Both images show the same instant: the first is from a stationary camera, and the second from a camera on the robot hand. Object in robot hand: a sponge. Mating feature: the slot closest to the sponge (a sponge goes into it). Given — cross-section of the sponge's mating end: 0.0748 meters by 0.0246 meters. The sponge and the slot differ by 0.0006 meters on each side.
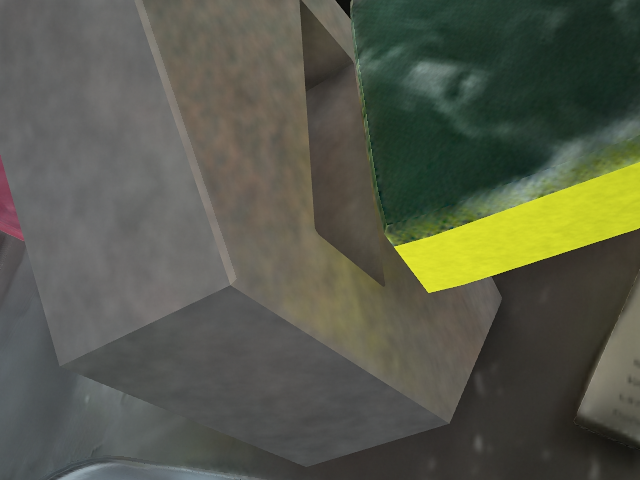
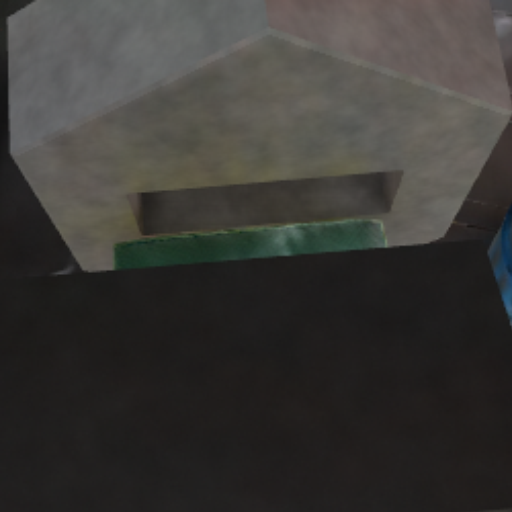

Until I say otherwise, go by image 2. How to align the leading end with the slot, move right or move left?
Right

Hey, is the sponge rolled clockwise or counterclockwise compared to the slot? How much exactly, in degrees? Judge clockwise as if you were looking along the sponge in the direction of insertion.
Clockwise, 1.0°

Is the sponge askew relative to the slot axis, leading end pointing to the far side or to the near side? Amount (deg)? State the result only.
Near side, 7.2°

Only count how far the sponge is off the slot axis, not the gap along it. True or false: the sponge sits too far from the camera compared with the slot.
True

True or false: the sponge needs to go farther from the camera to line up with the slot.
False

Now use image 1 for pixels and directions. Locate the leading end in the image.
(381, 134)

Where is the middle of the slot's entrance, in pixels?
(338, 129)

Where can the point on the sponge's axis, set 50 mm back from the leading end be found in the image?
(610, 38)

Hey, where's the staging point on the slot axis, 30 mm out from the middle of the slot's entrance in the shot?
(453, 65)

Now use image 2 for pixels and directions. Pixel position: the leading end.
(248, 240)

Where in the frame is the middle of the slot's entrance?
(266, 204)

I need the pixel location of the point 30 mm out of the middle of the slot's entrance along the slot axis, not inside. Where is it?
(278, 301)

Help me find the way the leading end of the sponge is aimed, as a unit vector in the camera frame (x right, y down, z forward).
[-0.11, -0.99, 0.13]

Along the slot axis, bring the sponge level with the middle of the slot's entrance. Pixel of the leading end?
(245, 209)

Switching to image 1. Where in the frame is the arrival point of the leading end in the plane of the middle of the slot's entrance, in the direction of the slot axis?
(345, 153)

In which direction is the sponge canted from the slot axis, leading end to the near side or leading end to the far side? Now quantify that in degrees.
Near side, 4.8°
